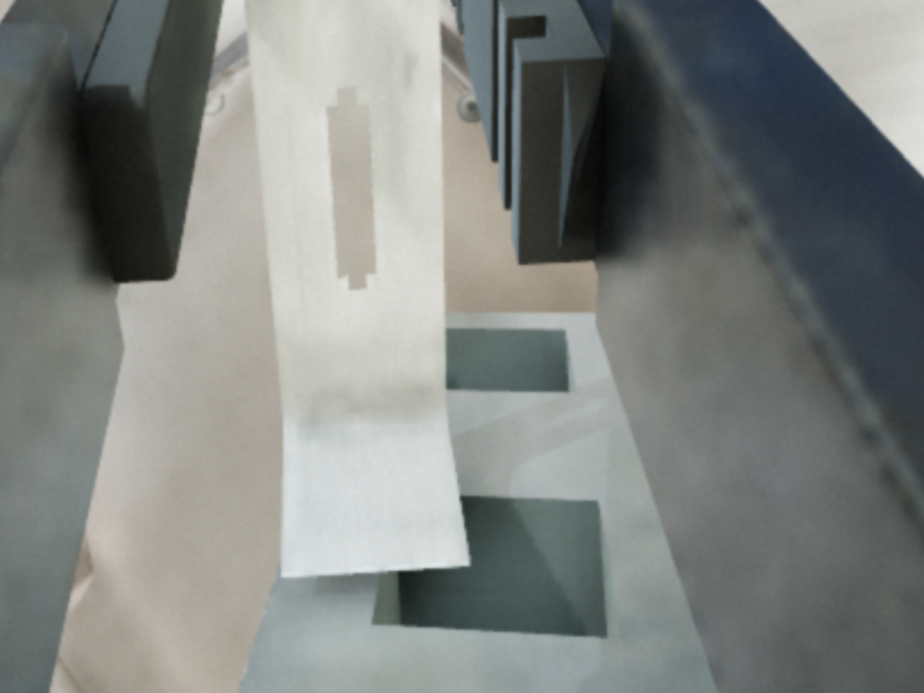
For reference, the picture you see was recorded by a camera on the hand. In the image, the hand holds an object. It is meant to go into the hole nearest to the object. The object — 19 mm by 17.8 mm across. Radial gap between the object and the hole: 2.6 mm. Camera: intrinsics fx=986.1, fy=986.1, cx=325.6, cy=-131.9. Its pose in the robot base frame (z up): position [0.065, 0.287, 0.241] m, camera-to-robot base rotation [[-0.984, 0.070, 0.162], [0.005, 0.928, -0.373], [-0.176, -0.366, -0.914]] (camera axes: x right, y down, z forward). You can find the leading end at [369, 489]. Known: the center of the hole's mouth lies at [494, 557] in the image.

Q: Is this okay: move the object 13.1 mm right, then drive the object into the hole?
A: Not yet. Tilt the object's tail end 24° away from the camera, pivoting on its leading end. Turn it 9° clockwise, as seen from its tail end. Then make that move, and push it straight in.
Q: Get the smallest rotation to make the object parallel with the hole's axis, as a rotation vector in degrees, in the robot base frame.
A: [24, 1, 4]
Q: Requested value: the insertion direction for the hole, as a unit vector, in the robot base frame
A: [0.01, 0.95, -0.31]
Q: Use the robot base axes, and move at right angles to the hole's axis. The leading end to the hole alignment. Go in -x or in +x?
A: -x
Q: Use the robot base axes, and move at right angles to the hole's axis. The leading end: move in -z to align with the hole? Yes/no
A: yes
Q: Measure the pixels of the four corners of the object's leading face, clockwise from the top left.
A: [284, 423], [445, 413], [469, 565], [281, 577]
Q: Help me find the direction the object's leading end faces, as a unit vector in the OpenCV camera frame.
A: [0.05, 0.94, 0.35]
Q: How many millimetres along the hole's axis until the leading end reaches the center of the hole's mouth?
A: 7.5 mm
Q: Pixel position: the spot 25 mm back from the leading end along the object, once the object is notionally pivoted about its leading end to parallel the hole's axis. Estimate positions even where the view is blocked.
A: [357, 254]
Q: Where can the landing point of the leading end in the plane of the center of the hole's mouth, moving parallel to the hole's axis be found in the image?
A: [373, 560]
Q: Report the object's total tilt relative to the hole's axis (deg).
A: 24
